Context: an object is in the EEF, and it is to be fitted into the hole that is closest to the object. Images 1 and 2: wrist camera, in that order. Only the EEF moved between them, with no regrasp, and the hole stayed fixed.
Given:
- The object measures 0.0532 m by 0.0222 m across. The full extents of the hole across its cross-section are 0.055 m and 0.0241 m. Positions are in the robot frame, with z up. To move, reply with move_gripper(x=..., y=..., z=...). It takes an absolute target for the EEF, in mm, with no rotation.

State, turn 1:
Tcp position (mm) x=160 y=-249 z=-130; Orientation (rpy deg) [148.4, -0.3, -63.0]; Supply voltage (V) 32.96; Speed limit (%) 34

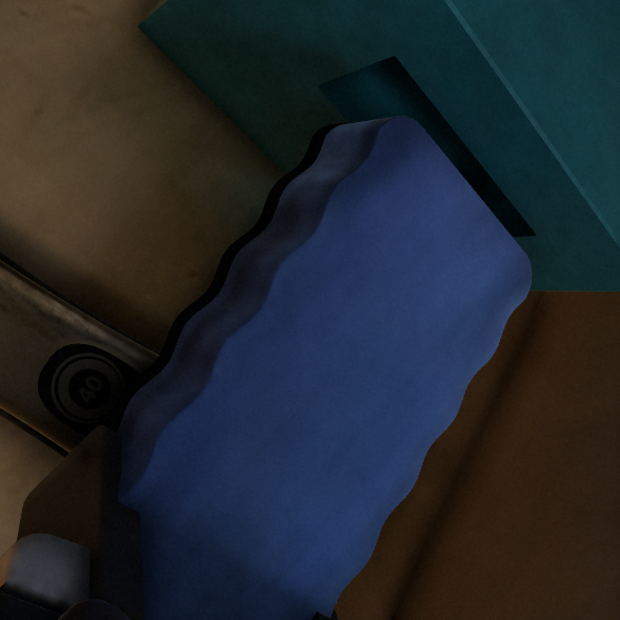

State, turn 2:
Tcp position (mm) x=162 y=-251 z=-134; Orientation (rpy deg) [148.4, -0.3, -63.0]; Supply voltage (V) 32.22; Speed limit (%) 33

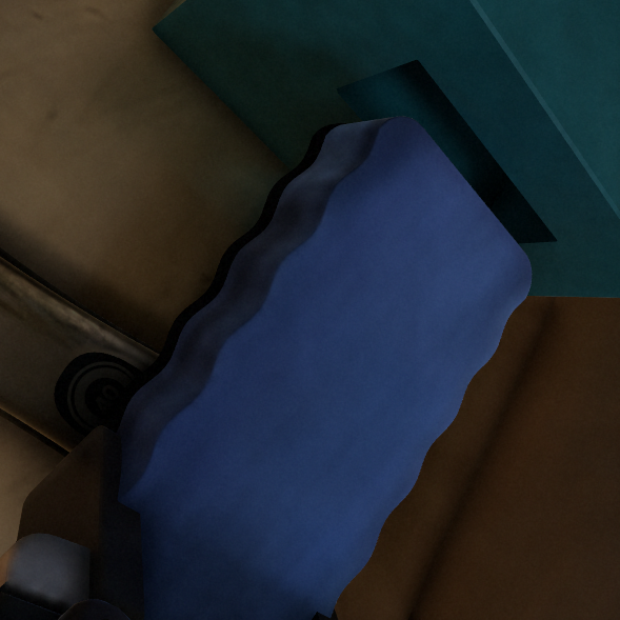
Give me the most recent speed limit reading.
33%
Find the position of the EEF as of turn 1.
x=160 y=-249 z=-130
